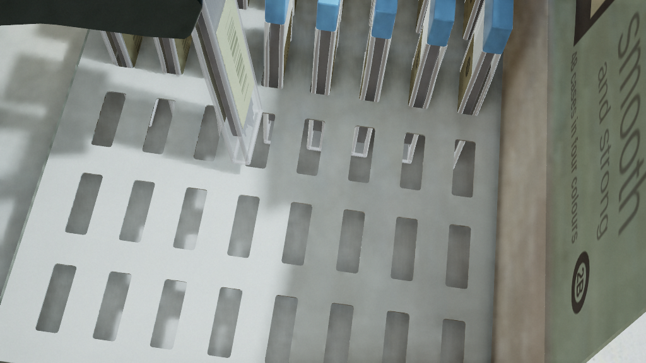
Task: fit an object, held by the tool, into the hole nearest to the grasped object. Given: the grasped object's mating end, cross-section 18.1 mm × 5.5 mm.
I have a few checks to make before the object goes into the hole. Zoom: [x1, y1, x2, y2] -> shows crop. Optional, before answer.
[20, 0, 340, 320]
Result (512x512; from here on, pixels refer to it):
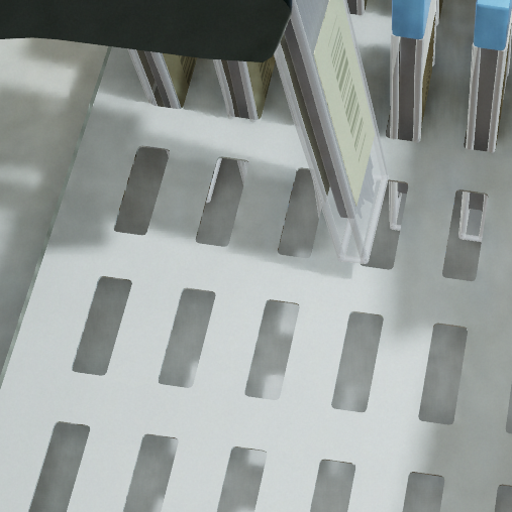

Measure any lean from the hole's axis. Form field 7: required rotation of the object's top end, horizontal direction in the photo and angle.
Right, 7°

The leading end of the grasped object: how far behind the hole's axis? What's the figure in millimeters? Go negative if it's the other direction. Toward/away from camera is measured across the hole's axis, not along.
-2.0

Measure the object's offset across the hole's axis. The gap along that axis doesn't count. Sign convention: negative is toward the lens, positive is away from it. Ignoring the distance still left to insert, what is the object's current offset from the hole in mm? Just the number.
-2.0

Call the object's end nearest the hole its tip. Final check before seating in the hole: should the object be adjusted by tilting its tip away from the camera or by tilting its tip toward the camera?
It should be adjusted by tilting its tip 5° away from the camera.

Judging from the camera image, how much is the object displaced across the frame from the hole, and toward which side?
3.4 mm toward the left

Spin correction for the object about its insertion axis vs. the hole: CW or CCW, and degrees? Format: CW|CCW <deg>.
CCW 2

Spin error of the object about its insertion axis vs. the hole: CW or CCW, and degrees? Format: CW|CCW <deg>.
CW 2

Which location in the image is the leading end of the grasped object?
x=364, y=219

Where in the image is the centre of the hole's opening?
x=384, y=223

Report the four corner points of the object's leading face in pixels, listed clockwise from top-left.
x=359, y=174, x=390, y=176, x=369, y=266, x=337, y=263

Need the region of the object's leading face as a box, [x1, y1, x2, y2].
[337, 174, 390, 266]

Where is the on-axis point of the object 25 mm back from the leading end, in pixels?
x=339, y=127

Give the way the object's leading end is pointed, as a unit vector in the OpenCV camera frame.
[0.08, 0.51, 0.86]

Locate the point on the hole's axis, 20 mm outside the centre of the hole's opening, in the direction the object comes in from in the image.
x=381, y=160

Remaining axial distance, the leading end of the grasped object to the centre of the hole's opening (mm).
5.2 mm

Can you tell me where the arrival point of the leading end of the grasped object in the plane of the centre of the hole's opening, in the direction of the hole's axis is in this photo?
x=365, y=234
